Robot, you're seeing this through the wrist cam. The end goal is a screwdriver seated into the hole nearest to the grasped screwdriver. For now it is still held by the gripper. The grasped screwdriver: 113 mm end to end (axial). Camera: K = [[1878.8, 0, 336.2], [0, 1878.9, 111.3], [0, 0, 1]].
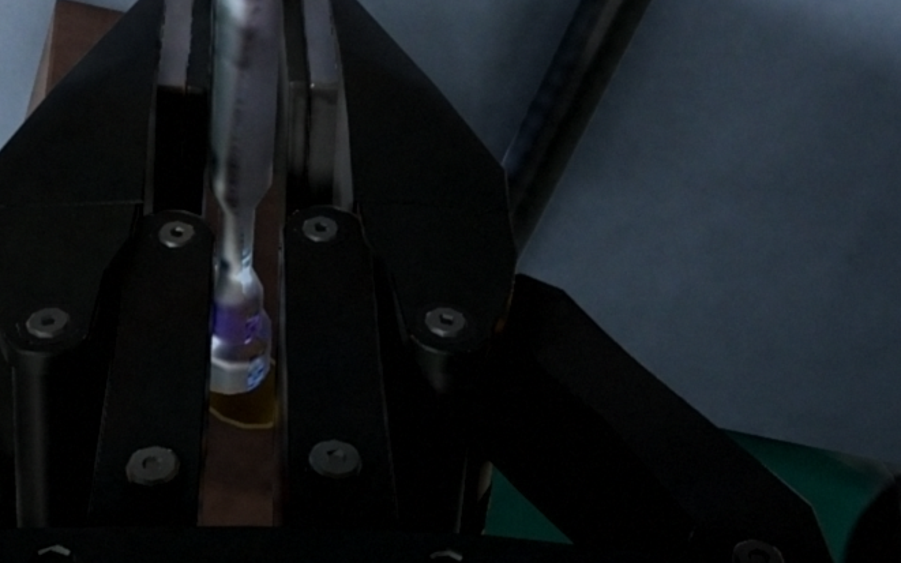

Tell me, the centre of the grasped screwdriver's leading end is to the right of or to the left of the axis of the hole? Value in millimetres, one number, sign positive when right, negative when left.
-3.0
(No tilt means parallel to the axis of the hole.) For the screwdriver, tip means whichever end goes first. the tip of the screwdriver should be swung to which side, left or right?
left
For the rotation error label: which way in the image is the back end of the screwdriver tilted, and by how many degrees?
Left, 12°
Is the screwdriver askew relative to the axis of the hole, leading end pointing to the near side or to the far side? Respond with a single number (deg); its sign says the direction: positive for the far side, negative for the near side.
9
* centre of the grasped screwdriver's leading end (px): (229, 361)
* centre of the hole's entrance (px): (244, 386)
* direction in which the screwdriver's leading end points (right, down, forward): [-0.07, 0.72, 0.69]
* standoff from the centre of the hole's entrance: 3.7 mm
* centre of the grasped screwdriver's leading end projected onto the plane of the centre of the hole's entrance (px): (221, 380)
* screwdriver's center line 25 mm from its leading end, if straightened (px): (283, 221)
